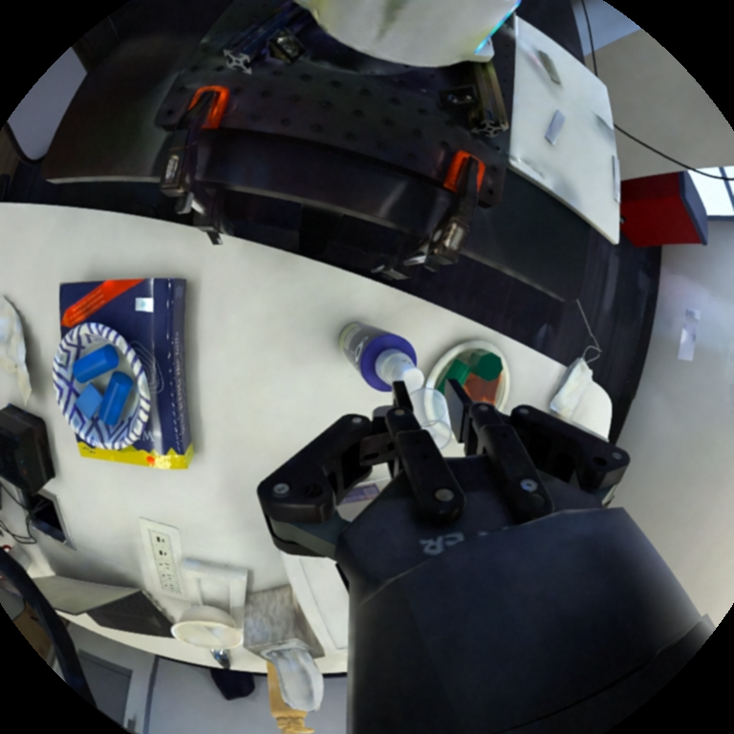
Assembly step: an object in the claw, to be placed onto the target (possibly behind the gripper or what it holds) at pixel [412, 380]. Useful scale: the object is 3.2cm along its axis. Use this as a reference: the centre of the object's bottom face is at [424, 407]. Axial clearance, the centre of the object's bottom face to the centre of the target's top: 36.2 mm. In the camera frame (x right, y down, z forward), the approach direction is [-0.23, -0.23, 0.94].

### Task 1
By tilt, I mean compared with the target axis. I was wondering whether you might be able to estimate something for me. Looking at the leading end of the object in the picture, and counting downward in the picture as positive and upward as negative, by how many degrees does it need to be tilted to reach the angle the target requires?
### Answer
+5°
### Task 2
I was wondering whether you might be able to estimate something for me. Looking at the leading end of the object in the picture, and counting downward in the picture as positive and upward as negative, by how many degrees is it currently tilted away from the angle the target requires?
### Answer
-5°
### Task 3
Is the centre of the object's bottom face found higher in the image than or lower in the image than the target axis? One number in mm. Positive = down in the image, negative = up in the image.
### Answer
5.4
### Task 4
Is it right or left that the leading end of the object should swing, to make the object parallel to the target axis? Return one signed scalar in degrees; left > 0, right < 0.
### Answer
15
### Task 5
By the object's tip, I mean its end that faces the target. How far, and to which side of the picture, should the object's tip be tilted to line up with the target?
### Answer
15° to the left
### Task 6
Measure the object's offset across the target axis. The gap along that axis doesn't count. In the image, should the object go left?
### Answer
No
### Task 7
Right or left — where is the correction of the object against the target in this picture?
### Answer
Right
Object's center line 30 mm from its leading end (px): [433, 435]
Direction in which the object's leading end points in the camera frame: [0.03, -0.33, 0.94]
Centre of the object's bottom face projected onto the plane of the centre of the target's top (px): [403, 389]
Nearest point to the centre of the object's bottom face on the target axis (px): [435, 398]
